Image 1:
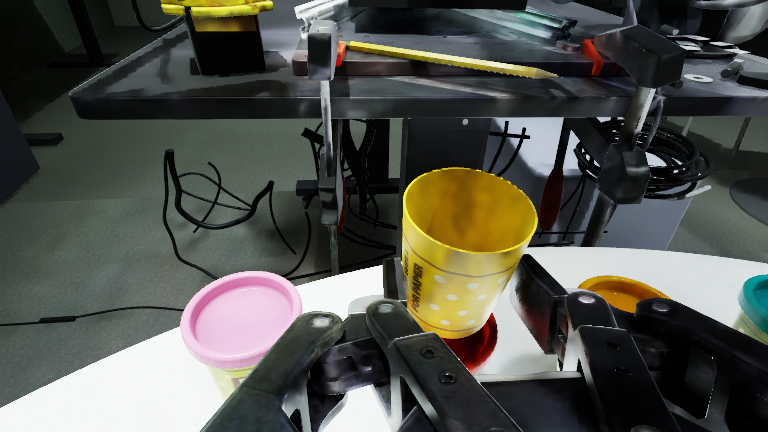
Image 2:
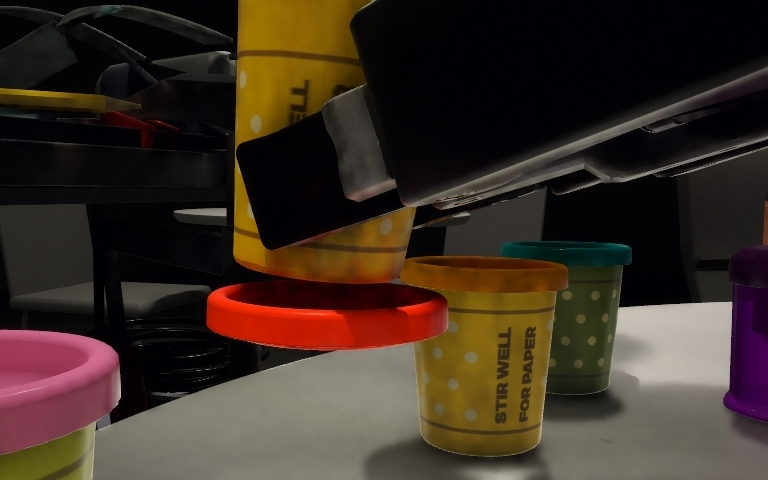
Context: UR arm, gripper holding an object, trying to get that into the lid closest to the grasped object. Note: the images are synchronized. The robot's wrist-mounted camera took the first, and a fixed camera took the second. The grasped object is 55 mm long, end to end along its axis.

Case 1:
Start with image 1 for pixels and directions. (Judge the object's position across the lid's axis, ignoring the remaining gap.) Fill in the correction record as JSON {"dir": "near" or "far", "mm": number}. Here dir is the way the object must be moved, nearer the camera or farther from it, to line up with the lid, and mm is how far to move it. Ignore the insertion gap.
{"dir": "near", "mm": 7}
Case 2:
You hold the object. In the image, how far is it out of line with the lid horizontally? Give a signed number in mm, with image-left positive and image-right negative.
-2 mm
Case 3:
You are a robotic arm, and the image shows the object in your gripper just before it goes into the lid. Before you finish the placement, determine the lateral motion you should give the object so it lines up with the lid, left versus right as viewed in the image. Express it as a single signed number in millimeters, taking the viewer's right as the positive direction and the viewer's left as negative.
-2 mm
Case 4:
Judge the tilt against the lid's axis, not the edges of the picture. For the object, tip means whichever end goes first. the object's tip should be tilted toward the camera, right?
yes
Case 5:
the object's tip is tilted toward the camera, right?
no
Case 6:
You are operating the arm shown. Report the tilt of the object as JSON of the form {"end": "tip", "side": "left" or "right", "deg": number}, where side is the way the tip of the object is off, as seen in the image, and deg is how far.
{"end": "tip", "side": "left", "deg": 3.4}
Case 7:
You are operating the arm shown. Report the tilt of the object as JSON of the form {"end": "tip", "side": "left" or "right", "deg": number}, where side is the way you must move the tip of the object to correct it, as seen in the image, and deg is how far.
{"end": "tip", "side": "right", "deg": 3.4}
